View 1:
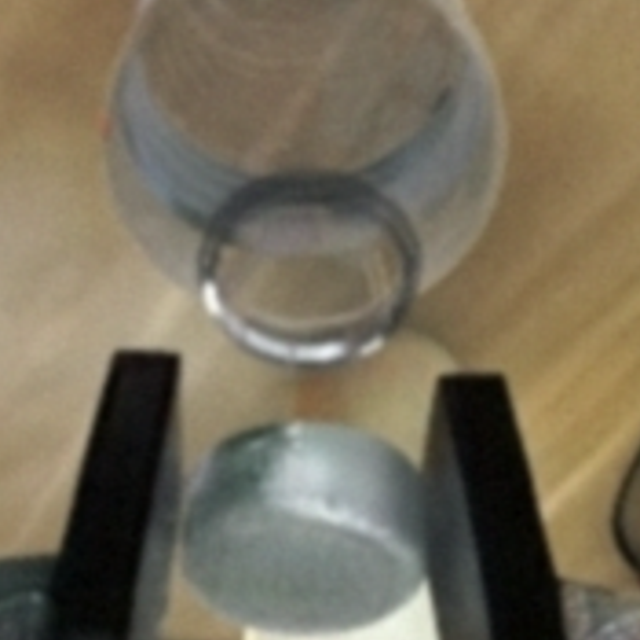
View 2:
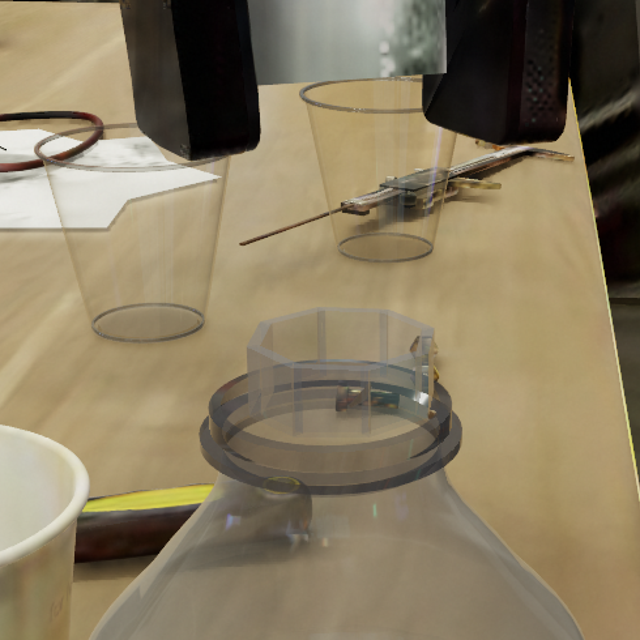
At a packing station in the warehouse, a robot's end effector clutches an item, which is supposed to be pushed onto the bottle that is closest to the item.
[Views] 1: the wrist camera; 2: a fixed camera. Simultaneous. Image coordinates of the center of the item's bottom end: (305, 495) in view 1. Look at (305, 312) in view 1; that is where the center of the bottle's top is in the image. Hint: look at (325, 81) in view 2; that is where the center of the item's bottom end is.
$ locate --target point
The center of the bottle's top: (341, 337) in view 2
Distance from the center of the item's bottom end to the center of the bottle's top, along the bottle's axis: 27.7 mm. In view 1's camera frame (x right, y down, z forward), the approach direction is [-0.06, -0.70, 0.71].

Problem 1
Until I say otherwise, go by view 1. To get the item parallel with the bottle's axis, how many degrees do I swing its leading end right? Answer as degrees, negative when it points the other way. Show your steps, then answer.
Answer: Leading end at (305, 495)
10 mm back along its center line: (305, 575)
If it were straight, that would be at (307, 564)
The difference has a component of 1.8 px left
At about 9.69 px/mm, that's 1.8 / 9.69 = 0.2 mm
Its rear end leans asin(0.2 / 10) = 1° that way, so its leading end points right
=> -1
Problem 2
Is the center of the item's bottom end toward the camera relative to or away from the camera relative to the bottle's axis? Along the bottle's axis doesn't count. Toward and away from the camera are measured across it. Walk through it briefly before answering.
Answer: View 1: leading end at (305, 495), bottle at (305, 312)
View 2: leading end at (325, 81), bottle at (341, 337)
Let g be the gap along the axis, d the offset away from view 1's camera, and s the offset to the right in view 1
s ≈ -0.5 mm
In view 1 it looks 19.7 mm out along the axis: 0.59 g + 0.81 d = 19.7
In view 2 it looks 27.3 mm out along the axis: 0.94 g + 0.31 d - 0.15 s = 27.3
Solving: g = 27.6 mm, d = 4.2 mm
=> Away
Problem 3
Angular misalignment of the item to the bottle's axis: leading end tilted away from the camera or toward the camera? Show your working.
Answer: Leading end at (305, 495)
10 mm back along its center line: (305, 575)
If it were straight, that would be at (307, 564)
The difference has a component of 12.6 px away from the camera
At about 6.46 px/mm, that's 12.6 / 6.46 = 2.0 mm
Its rear end leans asin(2.0 / 10) = 12° that way, so its leading end points toward the camera
=> Toward
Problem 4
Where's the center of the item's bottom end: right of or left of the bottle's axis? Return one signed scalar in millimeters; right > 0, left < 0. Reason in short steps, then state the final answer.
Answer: Leading end at (305, 495), bottle at (305, 312)
Gap along the axis ≈ 27.7 mm
Pushed straight on, it lands at (302, 339)
Its miss has a component of 3.9 px left
Scale that way ≈ 8.02 px/mm
Offset = 3.9 / 8.02 = 0.5 mm
=> -0.5
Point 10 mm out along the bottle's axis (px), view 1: (306, 362)
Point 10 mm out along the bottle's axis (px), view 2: (340, 250)
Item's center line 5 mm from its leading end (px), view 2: (321, 33)
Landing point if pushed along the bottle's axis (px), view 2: (329, 325)
